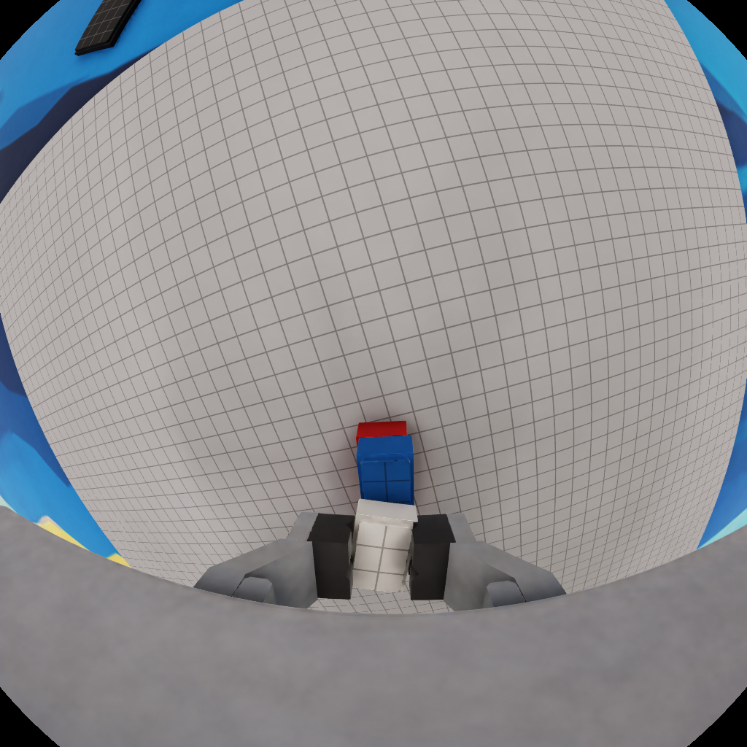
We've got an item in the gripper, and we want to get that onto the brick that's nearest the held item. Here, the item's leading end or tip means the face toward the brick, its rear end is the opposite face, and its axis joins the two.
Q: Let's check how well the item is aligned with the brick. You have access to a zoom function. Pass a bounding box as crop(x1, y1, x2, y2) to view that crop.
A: crop(290, 440, 470, 620)
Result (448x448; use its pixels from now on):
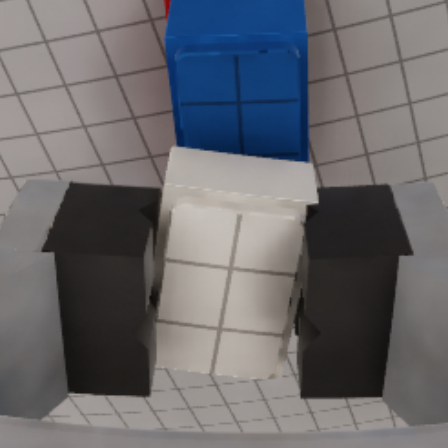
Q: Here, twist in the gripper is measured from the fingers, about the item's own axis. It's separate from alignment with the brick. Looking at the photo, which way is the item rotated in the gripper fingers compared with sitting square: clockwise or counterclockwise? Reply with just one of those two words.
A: clockwise
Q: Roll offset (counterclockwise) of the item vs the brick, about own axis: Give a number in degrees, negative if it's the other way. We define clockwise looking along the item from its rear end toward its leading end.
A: -11
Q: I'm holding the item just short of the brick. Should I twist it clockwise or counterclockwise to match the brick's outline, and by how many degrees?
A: Counterclockwise, 11 degrees.
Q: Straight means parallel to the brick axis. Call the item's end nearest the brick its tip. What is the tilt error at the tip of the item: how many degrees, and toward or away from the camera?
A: 16° away from the camera
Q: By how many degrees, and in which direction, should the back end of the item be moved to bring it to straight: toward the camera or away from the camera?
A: 16°, away from the camera
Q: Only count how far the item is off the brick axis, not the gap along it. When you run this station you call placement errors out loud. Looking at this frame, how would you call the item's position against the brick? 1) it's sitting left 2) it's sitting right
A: 1
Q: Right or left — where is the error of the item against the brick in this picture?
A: Left
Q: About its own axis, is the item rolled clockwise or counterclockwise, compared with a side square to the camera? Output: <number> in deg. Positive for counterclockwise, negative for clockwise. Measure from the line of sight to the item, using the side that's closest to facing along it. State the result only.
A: -6
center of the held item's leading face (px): (227, 244)
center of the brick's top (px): (245, 204)
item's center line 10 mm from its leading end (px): (225, 291)
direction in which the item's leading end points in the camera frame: [0.04, -0.05, 1.00]
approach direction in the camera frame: [0.05, -0.33, 0.94]
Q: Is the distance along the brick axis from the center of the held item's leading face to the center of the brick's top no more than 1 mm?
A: no
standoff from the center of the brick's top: 7 mm
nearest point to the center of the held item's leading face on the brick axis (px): (244, 247)
